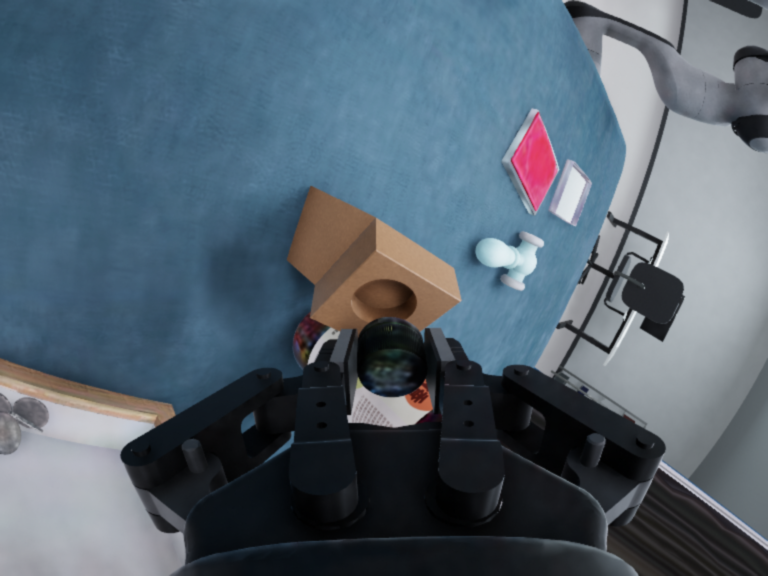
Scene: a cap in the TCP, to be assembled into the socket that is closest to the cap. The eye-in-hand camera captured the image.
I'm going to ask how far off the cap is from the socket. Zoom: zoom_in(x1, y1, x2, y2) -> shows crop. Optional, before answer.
zoom_in(330, 240, 520, 430)
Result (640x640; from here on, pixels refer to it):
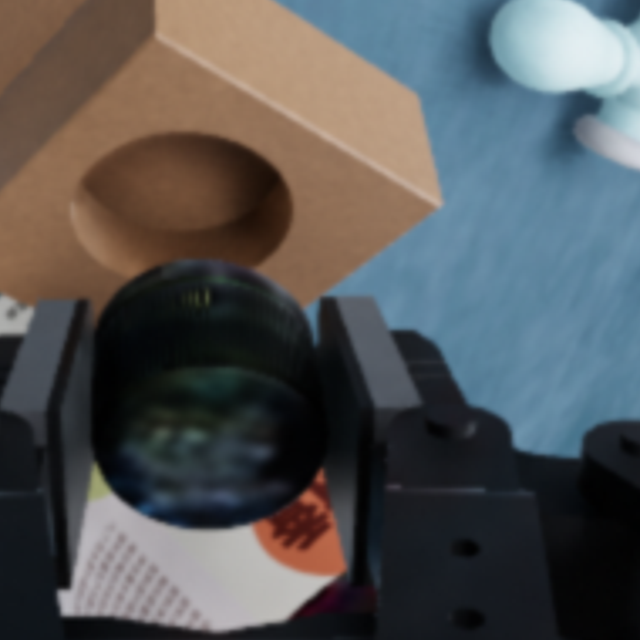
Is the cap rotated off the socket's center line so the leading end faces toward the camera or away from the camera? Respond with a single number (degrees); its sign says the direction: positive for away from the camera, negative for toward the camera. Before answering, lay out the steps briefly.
If it were straight, the cap would be seen about 54° from end-on
It's seen about 42° from end-on
Its rear end leans 54 - 42 = 12° toward the camera, so its leading end points away from the camera
=> 12
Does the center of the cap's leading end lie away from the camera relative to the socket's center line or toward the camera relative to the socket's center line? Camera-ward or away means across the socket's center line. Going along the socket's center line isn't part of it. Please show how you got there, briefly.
Leading end at [203, 345], socket at [182, 214]
Gap along the axis ≈ 26.9 mm
Pushed straight in, it lands at [197, 198]
Its miss has a component of 16.0 px toward the camera
Scale that way ≈ 4.55 px/mm
Offset = 16.0 / 4.55 = 3.5 mm
=> Toward
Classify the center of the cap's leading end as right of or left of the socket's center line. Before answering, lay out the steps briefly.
Leading end at [203, 345], socket at [182, 214]
Gap along the axis ≈ 26.9 mm
Pushed straight in, it lands at [197, 198]
Its miss has a component of 15.6 px right
Scale that way ≈ 6.69 px/mm
Offset = 15.6 / 6.69 = 2.3 mm
=> Right
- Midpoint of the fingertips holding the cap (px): [206, 385]
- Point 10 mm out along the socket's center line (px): [184, 265]
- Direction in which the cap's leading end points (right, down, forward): [-0.03, -0.55, 0.83]
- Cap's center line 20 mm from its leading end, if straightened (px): [208, 474]
